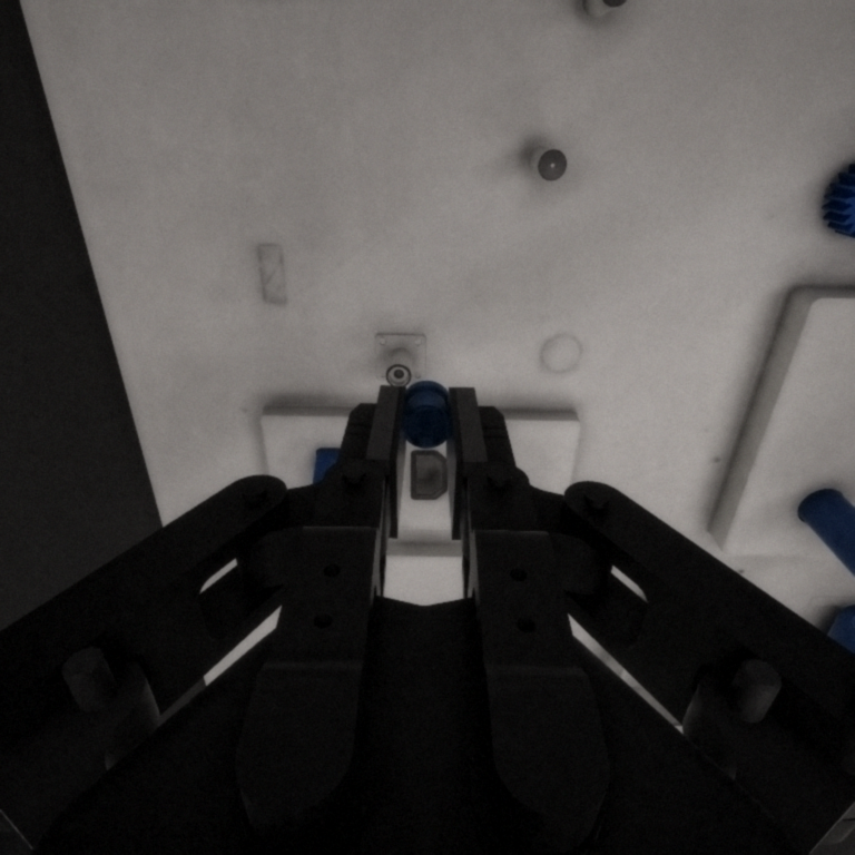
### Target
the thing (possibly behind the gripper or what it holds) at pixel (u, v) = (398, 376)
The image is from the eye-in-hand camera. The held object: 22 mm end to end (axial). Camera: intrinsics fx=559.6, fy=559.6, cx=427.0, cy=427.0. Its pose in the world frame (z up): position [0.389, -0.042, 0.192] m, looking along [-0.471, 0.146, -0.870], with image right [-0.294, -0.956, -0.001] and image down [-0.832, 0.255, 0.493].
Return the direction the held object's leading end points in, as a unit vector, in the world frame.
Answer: [0.00, 0.00, -1.00]
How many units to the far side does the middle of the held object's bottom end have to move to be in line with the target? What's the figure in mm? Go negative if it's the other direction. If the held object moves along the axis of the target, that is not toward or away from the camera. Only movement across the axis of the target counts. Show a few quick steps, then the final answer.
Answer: Leading end at (426, 402), target at (398, 376)
Gap along the axis ≈ 24.6 mm
Pushed straight on, it lands at (426, 368)
Its miss has a component of 10.4 px to the near side
Scale that way ≈ 2.8 px/mm
Offset = 10.4 / 2.8 = 3.7 mm
So: 3.7
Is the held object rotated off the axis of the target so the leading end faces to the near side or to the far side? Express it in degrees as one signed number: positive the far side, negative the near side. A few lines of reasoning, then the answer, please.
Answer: Leading end at (426, 402)
20 mm back along its center line: (426, 437)
If it were straight, that would be at (426, 437)
The difference has a component of 0.3 px to the near side
At about 3.35 px/mm, that's 0.3 / 3.35 = 0.1 mm
Its tail end leans asin(0.1 / 20) = 0° that way
So: 0
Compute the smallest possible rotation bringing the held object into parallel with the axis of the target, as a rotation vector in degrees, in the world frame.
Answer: [0, 0, 0]
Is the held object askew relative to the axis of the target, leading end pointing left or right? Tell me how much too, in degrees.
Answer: 0 degrees
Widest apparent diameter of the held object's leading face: 50 px
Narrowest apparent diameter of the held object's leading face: 44 px
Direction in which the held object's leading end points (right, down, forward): [0.00, -0.49, 0.87]
